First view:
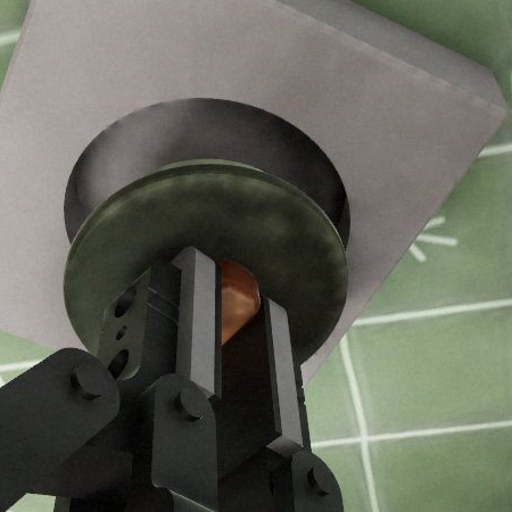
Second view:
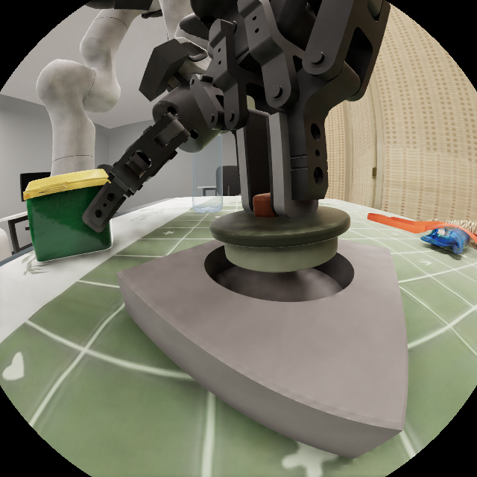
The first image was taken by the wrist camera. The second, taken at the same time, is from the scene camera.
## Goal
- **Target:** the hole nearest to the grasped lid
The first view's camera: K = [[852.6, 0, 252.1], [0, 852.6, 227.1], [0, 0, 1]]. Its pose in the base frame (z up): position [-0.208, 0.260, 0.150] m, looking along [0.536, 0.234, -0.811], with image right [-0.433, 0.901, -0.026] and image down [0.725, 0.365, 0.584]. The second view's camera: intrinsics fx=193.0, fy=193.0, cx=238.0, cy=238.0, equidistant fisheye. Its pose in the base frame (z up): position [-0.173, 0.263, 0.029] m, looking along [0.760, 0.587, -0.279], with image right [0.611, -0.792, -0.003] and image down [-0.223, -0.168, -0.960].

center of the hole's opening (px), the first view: (207, 226)
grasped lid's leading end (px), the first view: (205, 255)
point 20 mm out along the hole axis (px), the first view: (200, 284)
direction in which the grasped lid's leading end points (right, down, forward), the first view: [-0.09, -0.56, 0.83]
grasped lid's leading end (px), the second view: (281, 247)
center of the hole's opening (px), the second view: (280, 259)
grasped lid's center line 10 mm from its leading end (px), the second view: (280, 224)
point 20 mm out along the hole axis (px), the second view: (282, 211)
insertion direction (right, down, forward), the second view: [0.00, 0.96, 0.28]
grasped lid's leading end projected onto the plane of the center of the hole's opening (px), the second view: (280, 254)
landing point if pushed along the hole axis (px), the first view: (206, 245)
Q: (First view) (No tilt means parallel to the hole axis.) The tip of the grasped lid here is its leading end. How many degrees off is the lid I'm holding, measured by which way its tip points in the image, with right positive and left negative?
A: -6.2°
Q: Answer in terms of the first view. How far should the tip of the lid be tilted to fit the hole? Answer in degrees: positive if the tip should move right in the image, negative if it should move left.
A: +6.2°
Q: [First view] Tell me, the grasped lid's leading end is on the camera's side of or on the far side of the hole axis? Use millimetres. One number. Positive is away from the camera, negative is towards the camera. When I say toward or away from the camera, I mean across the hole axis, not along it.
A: 5.3
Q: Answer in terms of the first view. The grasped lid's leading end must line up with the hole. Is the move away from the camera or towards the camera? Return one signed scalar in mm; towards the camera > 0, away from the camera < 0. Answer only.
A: 5.3
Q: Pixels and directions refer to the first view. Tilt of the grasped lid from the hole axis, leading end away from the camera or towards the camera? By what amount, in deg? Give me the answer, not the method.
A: away, 2.4°
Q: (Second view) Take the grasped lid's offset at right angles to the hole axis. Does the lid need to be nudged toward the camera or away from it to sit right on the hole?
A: Toward it
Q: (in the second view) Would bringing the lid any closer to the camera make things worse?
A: No
